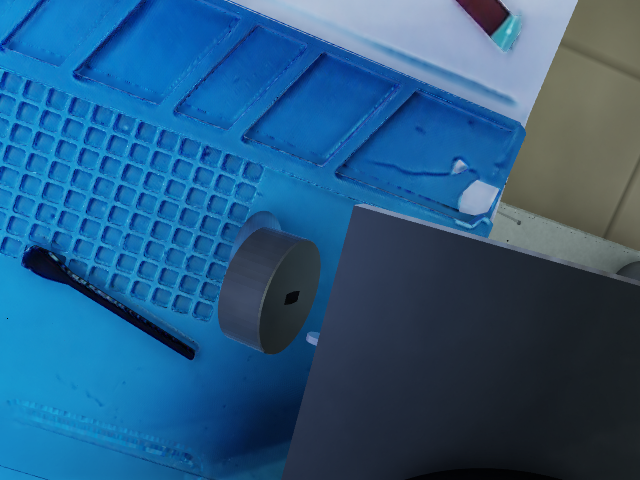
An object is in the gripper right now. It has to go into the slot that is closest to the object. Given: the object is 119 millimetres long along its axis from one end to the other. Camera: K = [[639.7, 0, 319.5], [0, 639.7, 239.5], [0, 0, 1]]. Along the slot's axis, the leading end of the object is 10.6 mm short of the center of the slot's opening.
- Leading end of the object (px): (308, 335)
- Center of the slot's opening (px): (292, 297)
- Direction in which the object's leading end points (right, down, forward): [-0.89, -0.28, 0.37]
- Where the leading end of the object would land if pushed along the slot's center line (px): (278, 323)

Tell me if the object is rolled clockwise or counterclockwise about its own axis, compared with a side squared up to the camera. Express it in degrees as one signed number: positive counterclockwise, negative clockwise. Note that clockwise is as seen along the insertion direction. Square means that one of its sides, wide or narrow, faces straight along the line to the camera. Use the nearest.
+18

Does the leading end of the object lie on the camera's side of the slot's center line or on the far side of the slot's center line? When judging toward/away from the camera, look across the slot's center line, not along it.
Camera's side

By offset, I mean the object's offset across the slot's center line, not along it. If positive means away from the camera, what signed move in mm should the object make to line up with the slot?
+2.7 mm
